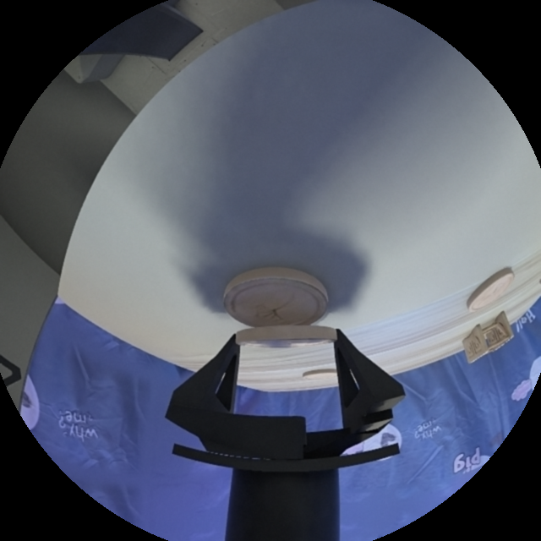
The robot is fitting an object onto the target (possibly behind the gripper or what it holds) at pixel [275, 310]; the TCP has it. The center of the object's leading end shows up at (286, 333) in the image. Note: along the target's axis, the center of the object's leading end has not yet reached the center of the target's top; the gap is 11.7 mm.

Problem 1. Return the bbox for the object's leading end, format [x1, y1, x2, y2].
[236, 325, 336, 339]

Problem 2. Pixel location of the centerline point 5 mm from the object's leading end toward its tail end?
(286, 339)

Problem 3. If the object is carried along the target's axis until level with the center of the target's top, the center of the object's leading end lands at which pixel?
(286, 320)

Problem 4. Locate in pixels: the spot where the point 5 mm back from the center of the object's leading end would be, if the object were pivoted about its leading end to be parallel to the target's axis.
(286, 339)

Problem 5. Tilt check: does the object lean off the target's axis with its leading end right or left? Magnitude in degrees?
2° left

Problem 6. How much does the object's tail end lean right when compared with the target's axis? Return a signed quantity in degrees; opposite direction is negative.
+2

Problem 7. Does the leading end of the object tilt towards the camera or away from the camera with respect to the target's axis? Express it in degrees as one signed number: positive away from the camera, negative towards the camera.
-15

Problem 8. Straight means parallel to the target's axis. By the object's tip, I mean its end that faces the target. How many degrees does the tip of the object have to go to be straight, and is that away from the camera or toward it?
15°, away from the camera

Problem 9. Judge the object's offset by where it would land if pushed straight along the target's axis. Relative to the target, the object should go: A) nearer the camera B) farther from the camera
A

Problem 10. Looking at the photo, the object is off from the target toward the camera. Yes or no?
No

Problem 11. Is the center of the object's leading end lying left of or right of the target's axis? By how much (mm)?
8.5 mm right
